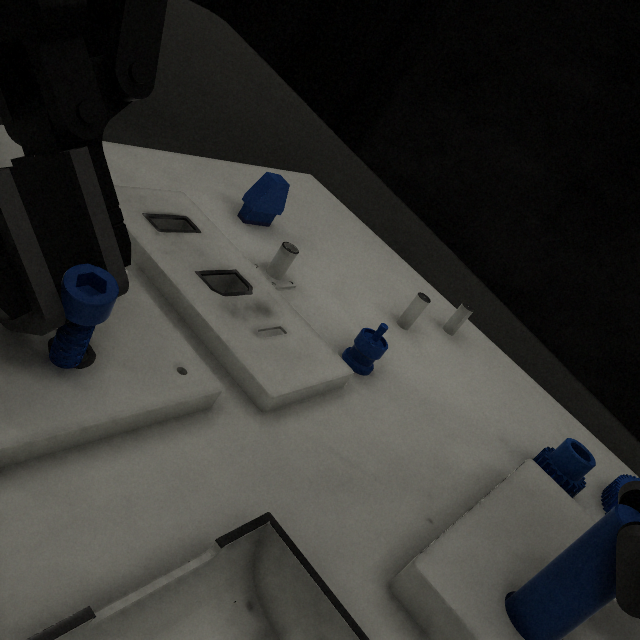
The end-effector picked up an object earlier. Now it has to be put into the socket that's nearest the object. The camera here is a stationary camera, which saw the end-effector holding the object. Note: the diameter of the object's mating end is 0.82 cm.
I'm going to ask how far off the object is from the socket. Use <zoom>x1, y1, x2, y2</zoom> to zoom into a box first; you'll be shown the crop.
<zoom>0, 240, 170, 410</zoom>
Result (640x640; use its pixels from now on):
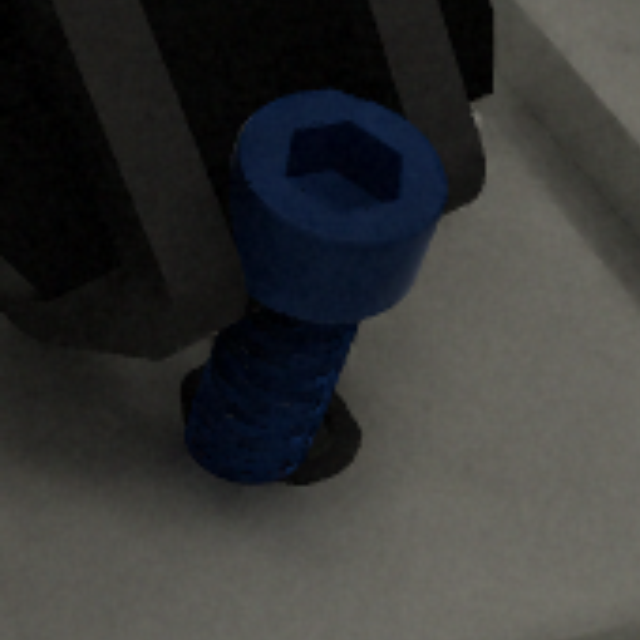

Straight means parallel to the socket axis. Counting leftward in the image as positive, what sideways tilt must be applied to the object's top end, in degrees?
-3°

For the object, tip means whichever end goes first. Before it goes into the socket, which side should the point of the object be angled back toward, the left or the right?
It should be angled back toward the left.

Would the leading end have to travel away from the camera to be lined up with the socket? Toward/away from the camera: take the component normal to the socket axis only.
Yes

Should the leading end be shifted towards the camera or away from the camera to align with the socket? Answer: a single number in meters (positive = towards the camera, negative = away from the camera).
-0.0046

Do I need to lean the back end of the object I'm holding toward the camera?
No.

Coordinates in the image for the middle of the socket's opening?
[271, 417]

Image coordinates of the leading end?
[246, 438]

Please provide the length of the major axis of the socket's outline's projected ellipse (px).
131

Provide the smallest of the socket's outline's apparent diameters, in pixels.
79

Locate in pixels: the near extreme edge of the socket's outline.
[253, 455]

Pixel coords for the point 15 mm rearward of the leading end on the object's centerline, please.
[298, 301]

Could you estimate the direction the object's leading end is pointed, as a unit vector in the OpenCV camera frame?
[-0.47, 0.63, 0.62]

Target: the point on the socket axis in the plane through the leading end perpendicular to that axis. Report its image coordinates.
[277, 405]

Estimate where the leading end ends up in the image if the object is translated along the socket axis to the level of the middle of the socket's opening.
[240, 451]
